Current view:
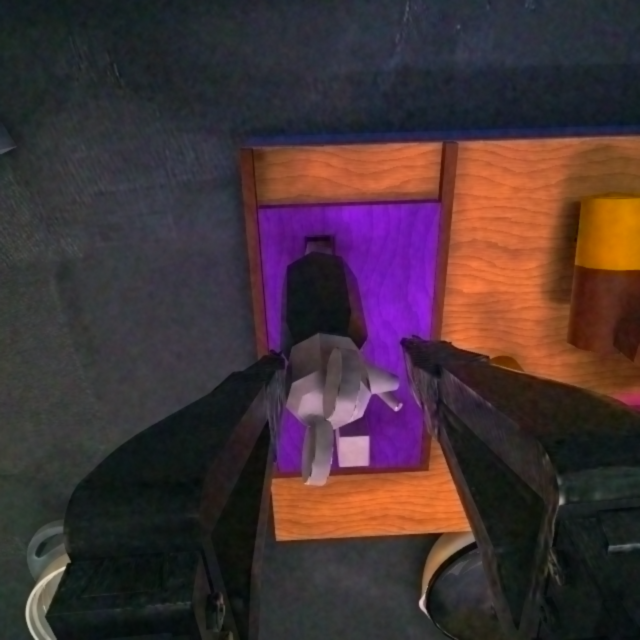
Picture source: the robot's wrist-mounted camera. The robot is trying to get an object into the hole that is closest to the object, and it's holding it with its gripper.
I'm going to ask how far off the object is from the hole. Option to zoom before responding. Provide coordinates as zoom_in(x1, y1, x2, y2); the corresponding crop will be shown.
zoom_in(260, 210, 360, 310)
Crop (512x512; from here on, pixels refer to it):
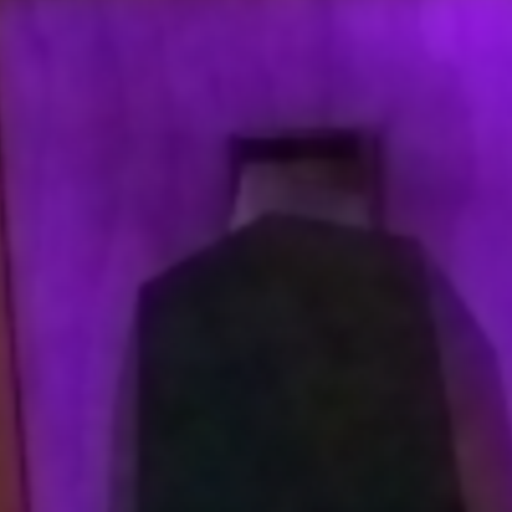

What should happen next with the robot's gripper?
Swing the object's tail end 11° toward the camera, pivoting on its leading end. Turn it 14° counterclockwise, as seen from its tail end. Shift the object 1.7 mm right. Then guide it straight in.

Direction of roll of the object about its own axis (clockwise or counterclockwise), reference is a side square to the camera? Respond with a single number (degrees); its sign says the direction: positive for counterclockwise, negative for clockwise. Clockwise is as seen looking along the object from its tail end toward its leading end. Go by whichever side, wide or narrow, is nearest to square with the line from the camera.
-17
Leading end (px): [289, 215]
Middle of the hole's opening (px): [310, 206]
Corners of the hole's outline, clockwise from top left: [234, 137], [381, 132], [383, 273], [239, 278]
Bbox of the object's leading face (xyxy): [228, 161, 350, 267]
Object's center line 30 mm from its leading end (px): [306, 424]
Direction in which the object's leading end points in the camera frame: [-0.04, -0.60, 0.80]
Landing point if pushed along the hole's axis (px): [288, 209]
